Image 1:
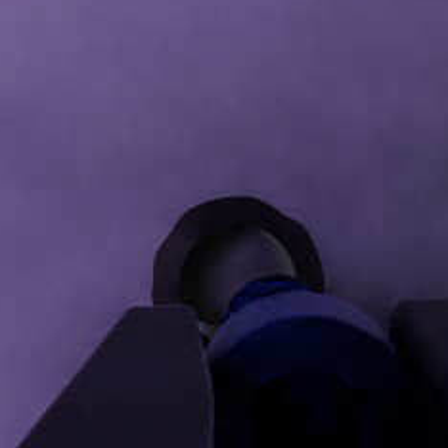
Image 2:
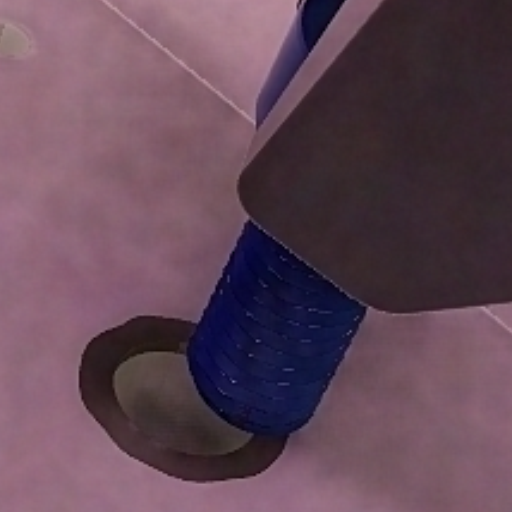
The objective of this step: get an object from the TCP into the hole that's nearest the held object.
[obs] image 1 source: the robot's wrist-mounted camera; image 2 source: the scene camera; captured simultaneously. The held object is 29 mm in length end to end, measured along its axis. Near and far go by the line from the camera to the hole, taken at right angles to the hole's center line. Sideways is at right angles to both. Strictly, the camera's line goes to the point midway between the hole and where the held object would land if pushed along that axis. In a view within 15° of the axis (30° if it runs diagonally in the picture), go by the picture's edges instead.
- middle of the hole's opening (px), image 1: (238, 285)
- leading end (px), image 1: (277, 330)
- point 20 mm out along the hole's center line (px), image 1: (282, 327)
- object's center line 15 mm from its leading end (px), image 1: (289, 376)
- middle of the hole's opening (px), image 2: (185, 397)
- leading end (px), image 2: (250, 379)
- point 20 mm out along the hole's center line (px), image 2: (287, 145)
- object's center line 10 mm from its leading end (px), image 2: (303, 273)
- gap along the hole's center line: 0.8 mm
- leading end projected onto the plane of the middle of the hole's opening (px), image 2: (246, 388)
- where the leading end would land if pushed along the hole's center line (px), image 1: (275, 328)
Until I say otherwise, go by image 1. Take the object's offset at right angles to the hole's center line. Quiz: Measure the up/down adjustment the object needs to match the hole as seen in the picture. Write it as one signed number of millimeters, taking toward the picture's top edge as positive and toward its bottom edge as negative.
+3.2 mm
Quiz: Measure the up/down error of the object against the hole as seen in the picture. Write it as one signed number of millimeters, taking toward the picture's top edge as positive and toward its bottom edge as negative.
-3.2 mm
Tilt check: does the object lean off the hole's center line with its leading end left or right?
right
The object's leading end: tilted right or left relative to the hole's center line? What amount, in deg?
6.0 deg right
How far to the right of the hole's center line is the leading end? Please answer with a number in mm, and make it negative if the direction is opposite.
+2.7
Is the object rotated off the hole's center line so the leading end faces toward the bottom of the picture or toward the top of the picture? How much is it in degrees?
2.4 deg up
